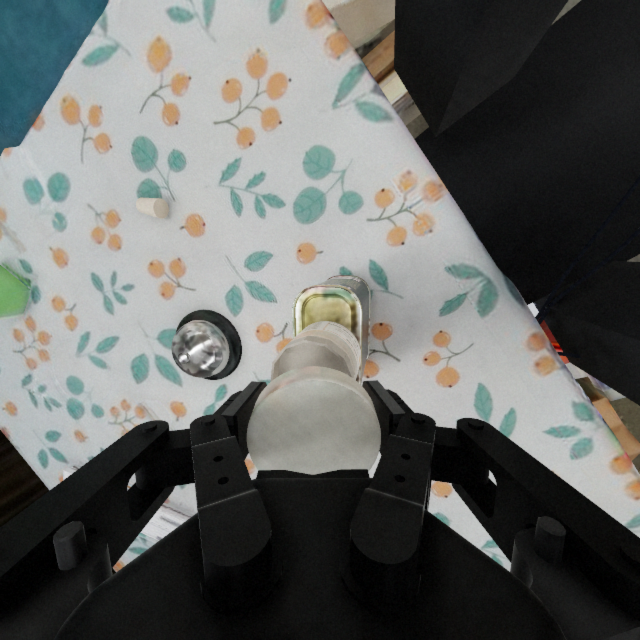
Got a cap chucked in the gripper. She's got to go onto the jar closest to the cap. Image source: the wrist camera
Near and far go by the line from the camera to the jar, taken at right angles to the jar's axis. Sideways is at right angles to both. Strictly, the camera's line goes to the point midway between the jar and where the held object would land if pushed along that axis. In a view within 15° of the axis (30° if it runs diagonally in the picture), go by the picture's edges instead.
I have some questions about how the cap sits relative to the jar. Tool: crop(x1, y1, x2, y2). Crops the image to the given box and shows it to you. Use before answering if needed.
crop(190, 270, 450, 530)
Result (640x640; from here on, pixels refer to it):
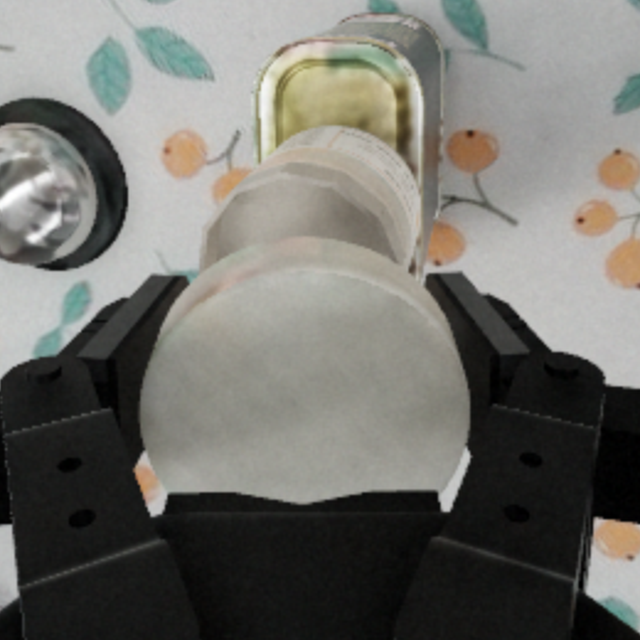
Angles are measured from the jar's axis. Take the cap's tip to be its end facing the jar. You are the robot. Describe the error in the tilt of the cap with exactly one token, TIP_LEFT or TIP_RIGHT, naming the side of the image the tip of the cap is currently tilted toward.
TIP_LEFT
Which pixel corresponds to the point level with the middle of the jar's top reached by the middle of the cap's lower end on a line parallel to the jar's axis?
[345, 288]
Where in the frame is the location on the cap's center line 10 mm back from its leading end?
[305, 413]
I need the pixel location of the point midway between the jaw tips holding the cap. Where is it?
[307, 319]
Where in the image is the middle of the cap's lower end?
[306, 377]
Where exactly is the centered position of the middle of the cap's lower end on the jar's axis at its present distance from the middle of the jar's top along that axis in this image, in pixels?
[243, 358]
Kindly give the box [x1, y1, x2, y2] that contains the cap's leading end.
[154, 236, 458, 505]
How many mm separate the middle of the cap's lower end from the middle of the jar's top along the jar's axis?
36.8 mm
